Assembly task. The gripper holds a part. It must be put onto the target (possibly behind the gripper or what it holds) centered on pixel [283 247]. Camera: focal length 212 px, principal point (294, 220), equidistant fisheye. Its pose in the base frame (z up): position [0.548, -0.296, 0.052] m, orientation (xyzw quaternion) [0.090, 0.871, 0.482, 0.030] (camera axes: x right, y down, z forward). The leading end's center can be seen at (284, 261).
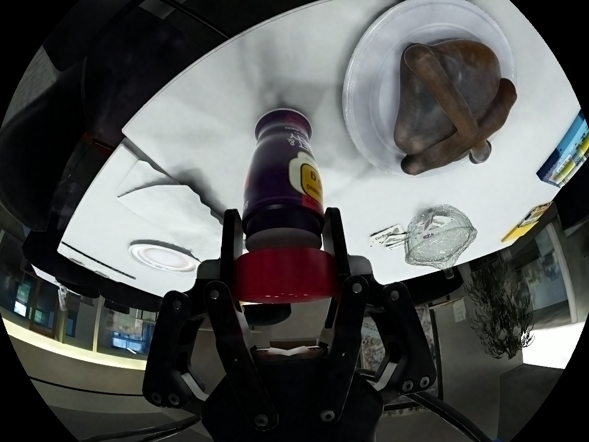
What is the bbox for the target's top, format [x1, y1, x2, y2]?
[245, 227, 321, 261]

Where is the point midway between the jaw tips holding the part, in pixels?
(282, 211)

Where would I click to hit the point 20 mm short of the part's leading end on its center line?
(286, 299)

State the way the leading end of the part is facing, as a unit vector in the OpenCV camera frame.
[-0.06, -0.91, 0.42]

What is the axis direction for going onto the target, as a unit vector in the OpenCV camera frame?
[-0.04, -0.84, 0.53]

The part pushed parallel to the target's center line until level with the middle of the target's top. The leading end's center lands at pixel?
(284, 247)

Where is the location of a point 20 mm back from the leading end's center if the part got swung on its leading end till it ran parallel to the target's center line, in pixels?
(285, 298)

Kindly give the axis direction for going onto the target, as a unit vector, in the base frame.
[0.00, 0.00, -1.00]

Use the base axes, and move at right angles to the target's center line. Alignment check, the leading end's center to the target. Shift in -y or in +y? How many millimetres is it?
-y, 1 mm

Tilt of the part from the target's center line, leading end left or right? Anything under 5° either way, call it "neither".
neither

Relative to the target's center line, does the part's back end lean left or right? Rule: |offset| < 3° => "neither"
neither

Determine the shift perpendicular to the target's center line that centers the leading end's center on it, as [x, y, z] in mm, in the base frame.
[0.1, -0.6, 0.0]

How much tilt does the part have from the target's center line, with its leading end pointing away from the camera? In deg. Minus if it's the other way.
-7

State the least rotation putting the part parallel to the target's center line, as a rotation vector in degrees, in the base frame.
[8, 0, 0]

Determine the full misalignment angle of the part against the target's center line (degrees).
8°

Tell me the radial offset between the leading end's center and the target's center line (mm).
1 mm
